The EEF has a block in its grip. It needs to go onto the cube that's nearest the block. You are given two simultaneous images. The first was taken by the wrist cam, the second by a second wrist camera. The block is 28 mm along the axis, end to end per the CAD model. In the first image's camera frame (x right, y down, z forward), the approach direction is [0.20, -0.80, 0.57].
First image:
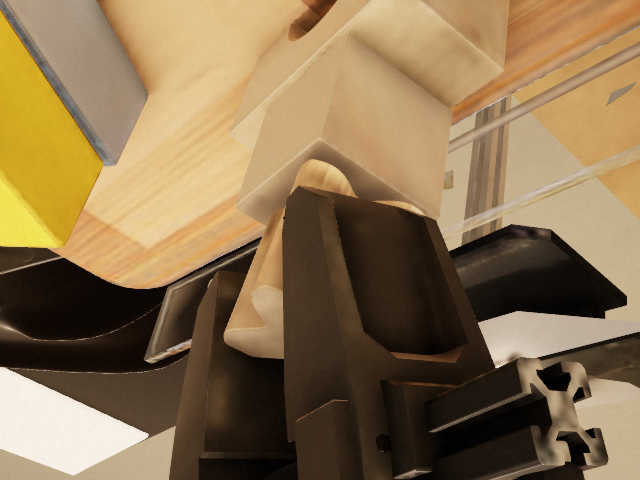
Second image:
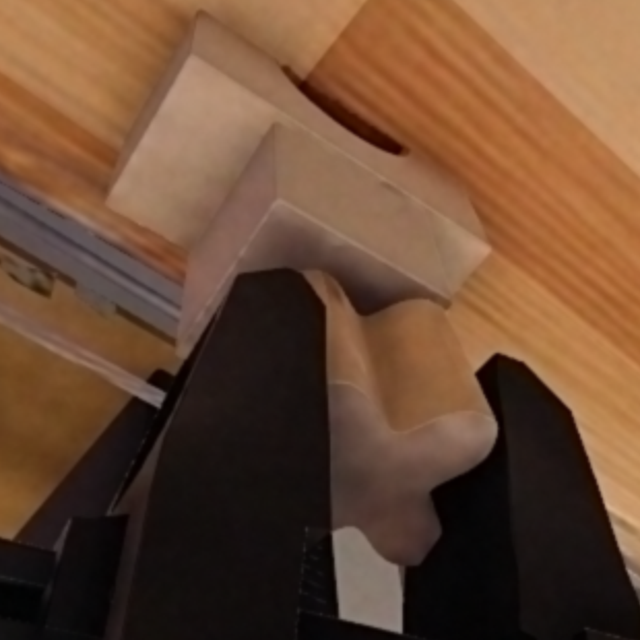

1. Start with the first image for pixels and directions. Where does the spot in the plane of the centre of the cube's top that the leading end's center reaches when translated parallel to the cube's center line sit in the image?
(347, 203)

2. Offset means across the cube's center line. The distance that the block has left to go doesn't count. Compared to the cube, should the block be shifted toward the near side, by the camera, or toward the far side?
Toward the far side, 4.4 mm.

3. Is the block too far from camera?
No

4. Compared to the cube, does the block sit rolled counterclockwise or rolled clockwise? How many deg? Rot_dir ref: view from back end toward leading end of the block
14.2 deg counterclockwise

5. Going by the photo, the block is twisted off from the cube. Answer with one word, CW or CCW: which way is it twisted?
CCW

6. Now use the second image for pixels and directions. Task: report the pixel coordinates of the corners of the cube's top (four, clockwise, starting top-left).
(277, 196), (458, 302), (343, 437), (170, 356)

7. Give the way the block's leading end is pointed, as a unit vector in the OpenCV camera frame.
[-0.14, -0.55, 0.82]

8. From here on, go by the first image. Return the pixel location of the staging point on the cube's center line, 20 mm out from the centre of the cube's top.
(312, 301)

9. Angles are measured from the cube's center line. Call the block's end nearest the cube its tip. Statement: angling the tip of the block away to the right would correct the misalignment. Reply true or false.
false

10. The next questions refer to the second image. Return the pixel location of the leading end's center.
(344, 357)

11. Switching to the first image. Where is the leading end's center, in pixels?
(344, 219)

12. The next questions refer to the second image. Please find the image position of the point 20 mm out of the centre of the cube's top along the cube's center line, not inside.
(321, 416)

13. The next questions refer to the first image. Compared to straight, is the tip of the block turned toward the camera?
No

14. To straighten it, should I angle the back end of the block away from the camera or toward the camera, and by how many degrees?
Away from the camera, 2.5 degrees

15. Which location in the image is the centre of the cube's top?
(333, 214)

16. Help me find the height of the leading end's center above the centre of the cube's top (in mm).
3.8

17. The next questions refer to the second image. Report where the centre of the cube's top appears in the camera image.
(313, 329)

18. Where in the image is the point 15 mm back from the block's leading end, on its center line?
(358, 418)

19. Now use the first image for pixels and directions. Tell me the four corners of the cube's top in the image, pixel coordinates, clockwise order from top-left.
(231, 208), (318, 137), (443, 220), (344, 274)

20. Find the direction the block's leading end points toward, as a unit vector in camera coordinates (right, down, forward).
[0.25, -0.76, 0.60]

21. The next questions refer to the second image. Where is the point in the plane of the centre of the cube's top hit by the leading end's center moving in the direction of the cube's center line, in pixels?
(342, 343)
